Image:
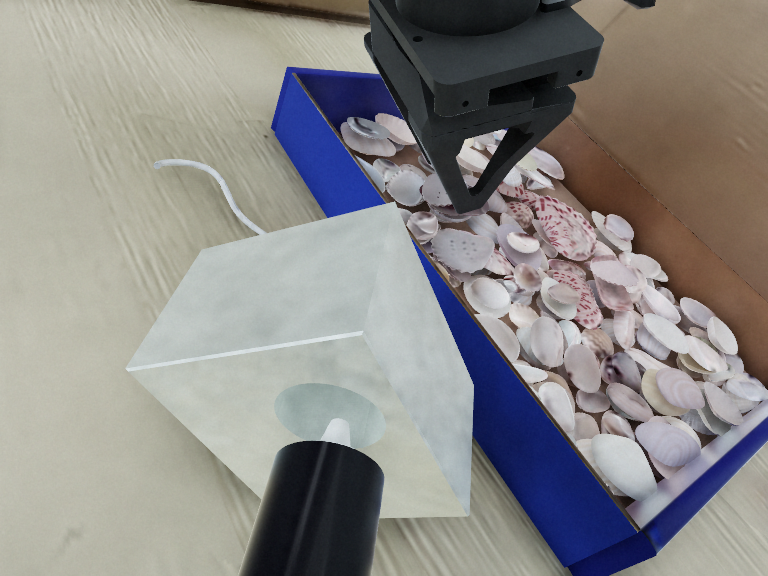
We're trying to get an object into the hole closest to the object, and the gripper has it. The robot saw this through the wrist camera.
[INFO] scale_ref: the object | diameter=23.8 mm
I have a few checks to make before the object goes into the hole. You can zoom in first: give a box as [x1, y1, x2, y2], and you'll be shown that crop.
[190, 306, 460, 576]
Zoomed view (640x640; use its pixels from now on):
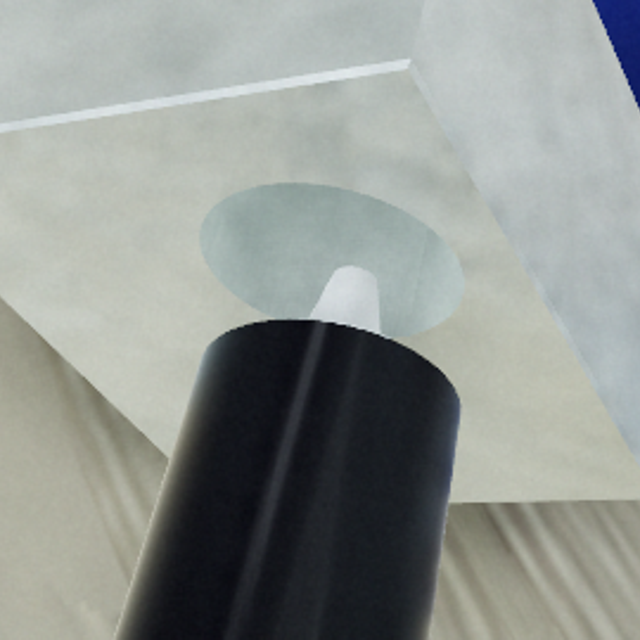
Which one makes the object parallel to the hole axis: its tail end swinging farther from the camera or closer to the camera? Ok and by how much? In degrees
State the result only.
Farther, 1 degree
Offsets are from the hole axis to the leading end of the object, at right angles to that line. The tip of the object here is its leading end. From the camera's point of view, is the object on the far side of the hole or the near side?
The near side
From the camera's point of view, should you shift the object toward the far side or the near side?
The far side
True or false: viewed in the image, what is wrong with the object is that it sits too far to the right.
True
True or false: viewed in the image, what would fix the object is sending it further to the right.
False
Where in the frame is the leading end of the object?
(355, 279)
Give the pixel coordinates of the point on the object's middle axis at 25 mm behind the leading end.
(297, 539)
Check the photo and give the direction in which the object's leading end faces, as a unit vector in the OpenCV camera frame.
[0.13, -0.66, 0.74]
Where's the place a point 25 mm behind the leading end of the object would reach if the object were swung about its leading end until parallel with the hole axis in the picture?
(291, 540)
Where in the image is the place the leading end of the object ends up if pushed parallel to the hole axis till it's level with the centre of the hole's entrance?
(358, 264)
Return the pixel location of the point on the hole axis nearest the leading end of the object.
(327, 281)
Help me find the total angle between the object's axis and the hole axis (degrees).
2 degrees
